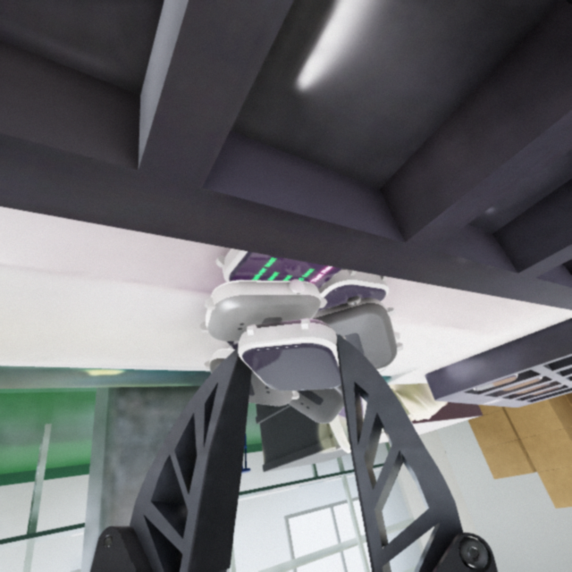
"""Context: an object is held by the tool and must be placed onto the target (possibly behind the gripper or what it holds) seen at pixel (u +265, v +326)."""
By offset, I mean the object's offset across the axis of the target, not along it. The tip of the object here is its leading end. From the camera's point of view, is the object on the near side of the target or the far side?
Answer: The far side.
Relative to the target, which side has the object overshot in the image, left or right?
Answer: Right
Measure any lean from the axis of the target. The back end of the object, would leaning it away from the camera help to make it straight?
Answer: Yes
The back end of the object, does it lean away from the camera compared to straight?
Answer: No
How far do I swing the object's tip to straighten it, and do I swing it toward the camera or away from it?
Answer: 6°, toward the camera
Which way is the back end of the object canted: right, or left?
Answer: It's canted left.
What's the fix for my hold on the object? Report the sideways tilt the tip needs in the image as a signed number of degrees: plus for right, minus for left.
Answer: -14°
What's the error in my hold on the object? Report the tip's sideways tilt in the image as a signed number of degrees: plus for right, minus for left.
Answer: 14°
